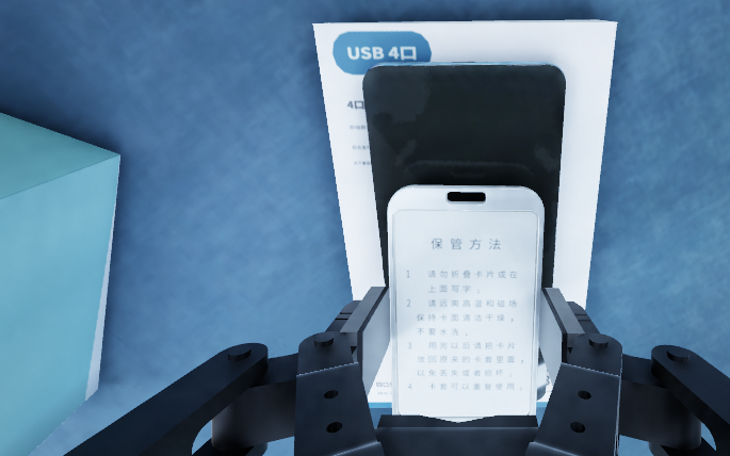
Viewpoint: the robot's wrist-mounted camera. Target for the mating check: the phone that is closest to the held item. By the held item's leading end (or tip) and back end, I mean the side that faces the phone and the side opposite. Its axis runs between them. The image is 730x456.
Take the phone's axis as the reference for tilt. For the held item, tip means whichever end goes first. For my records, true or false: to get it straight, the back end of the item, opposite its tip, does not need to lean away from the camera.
False
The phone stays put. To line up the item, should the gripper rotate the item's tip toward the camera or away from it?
Rotate the tip 11° toward the camera.
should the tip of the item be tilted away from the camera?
no
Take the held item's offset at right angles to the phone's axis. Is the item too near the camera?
No
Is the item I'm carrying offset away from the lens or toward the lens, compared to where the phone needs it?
It's offset away from the lens.
